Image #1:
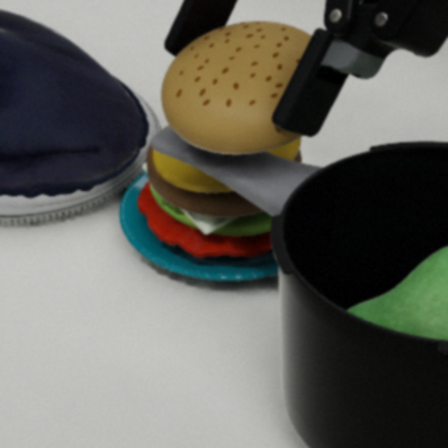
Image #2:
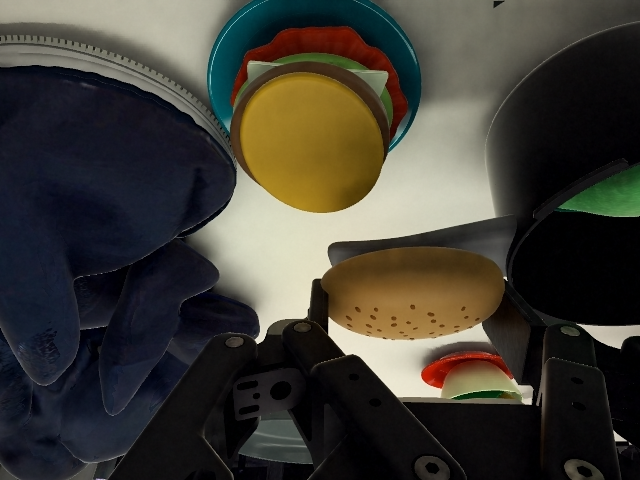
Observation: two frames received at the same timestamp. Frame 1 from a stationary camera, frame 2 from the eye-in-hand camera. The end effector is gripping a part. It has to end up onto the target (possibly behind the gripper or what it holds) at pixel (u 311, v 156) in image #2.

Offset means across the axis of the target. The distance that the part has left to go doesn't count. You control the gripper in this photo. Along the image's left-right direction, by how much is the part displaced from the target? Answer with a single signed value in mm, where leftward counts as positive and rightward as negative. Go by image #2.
-37 mm
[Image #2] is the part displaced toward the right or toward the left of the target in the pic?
toward the right
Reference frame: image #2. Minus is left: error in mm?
37 mm
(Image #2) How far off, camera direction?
22 mm too far from the camera.
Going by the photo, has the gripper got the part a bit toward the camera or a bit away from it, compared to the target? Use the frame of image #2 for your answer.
A bit away from the camera, 22 mm.
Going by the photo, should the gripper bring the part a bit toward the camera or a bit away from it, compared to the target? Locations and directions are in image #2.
A bit toward the camera, 22 mm.
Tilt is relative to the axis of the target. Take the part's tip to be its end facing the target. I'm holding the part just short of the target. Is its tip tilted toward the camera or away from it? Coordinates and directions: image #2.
Toward the camera.
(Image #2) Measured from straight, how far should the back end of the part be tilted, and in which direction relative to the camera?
13.0°, toward the camera
